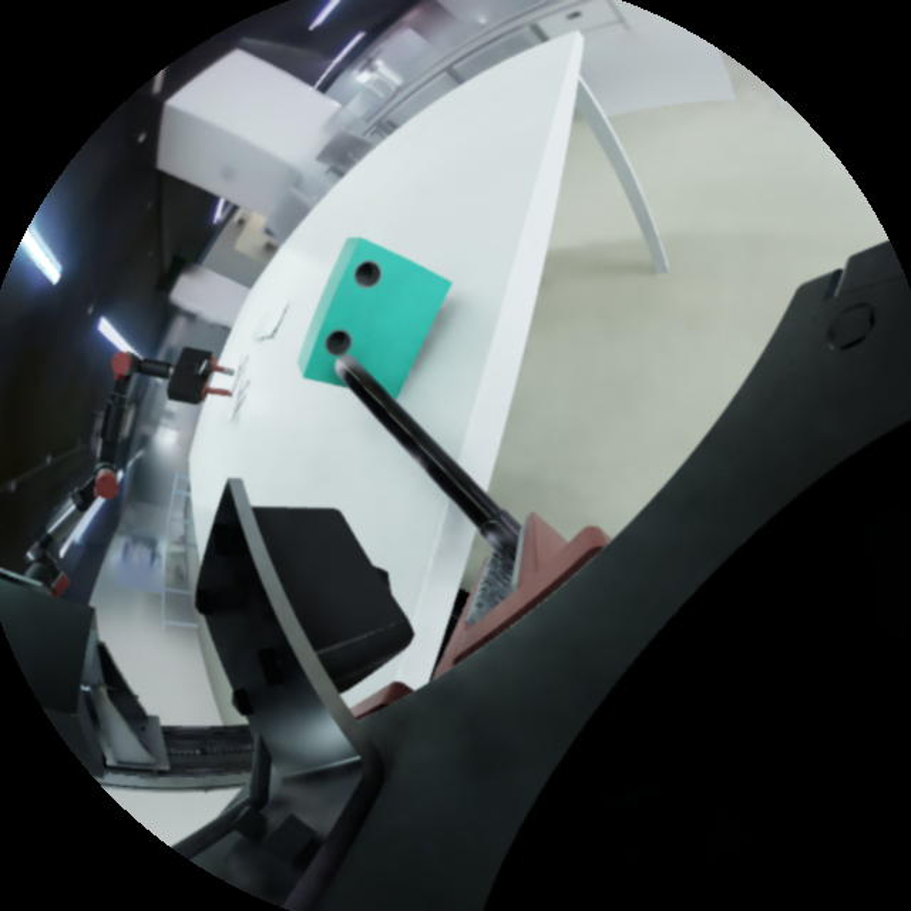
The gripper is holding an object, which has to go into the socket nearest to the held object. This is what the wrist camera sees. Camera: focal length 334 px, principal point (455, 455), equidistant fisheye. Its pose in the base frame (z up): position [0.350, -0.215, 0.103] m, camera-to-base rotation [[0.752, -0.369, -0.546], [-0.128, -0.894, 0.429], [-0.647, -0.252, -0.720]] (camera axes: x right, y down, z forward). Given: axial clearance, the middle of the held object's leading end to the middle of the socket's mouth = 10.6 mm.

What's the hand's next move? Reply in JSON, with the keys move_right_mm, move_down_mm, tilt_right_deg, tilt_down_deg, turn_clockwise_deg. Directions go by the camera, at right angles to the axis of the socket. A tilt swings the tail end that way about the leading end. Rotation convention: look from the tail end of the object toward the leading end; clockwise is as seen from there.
{"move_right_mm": 1.7, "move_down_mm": -6.3, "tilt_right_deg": -13, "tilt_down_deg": -20, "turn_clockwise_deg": 0}
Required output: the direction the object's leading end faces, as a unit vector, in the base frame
[-0.41, 0.82, 0.40]
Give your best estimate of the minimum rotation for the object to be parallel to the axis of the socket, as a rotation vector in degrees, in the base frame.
[-20, -13, 6]
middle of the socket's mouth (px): (338, 342)
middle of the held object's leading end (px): (342, 362)
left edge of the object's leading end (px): (332, 367)
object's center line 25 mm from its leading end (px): (372, 394)
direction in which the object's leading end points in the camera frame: [-0.67, -0.68, 0.29]
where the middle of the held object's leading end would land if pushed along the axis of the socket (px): (337, 355)
